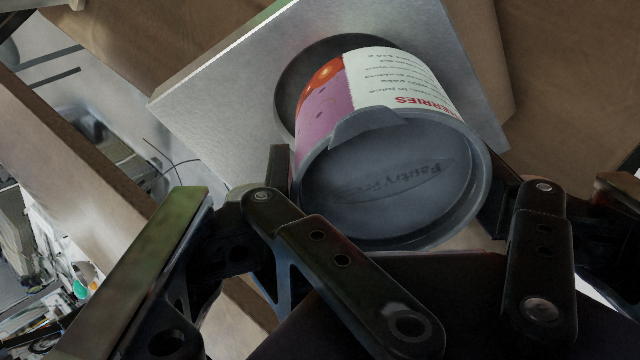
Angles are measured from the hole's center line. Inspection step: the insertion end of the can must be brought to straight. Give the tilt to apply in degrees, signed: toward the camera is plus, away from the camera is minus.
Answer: -3°

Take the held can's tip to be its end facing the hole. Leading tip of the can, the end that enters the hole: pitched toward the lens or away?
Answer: Toward the lens

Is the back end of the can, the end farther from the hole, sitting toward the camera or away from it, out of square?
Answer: Away from it

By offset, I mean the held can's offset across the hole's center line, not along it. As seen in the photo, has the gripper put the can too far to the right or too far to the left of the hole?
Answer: It has put it too far to the right.

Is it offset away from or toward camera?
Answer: Away

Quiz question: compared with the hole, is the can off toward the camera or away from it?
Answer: Away from it

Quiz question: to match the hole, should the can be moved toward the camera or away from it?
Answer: Toward it
